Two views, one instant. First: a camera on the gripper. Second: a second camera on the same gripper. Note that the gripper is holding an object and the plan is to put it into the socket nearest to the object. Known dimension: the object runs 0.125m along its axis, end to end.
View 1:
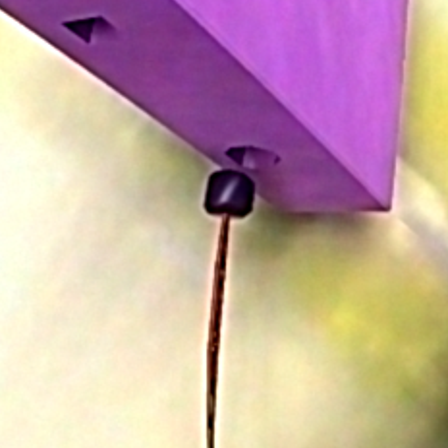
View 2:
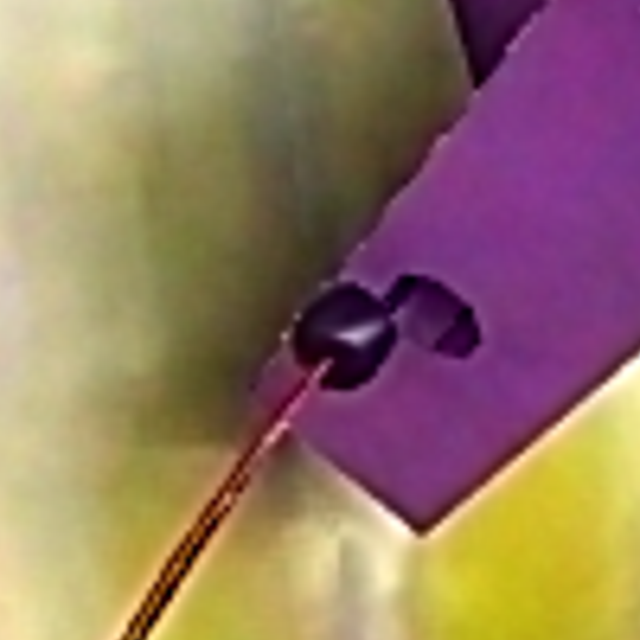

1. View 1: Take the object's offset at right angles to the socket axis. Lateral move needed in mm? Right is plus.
2.7 mm

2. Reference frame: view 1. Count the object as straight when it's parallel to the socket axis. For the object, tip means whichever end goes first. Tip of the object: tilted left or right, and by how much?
Left by 3°

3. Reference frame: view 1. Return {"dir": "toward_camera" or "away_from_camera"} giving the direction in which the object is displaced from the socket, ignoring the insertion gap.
{"dir": "away_from_camera"}
